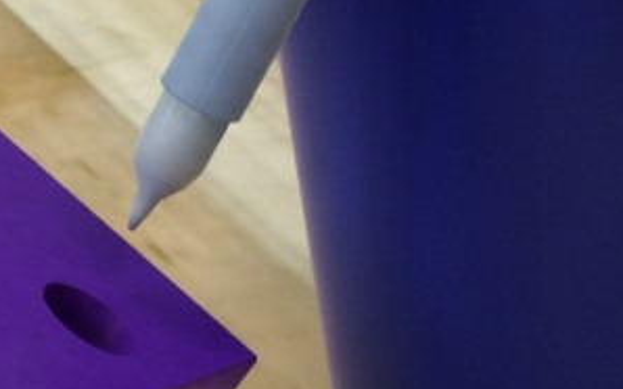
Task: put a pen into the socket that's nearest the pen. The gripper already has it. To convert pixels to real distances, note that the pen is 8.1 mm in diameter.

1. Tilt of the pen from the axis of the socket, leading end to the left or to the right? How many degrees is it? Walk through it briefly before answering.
Leading end at (130, 229)
20 mm back along its center line: (231, 42)
If it were straight, that would be at (253, 58)
The difference has a component of 27.3 px to the left
At about 11.22 px/mm, that's 27.3 / 11.22 = 2.4 mm
Its tail end leans asin(2.4 / 20) = 7° that way, so its leading end points to the right
So: Right, 7°
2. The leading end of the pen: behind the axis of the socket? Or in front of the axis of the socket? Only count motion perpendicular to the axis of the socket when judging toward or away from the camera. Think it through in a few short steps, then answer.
Leading end at (130, 229), socket at (89, 319)
Gap along the axis ≈ 7.0 mm
Pushed straight in, it lands at (88, 287)
Its miss has a component of 25.1 px away from the viewer
Scale that way ≈ 4.05 px/mm
Offset = 25.1 / 4.05 = 6.2 mm
So: Behind
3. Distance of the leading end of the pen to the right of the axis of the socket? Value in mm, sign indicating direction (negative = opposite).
-1.8
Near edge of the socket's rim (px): (77, 336)
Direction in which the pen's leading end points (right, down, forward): [-0.42, 0.83, 0.36]
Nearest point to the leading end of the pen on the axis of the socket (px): (132, 260)
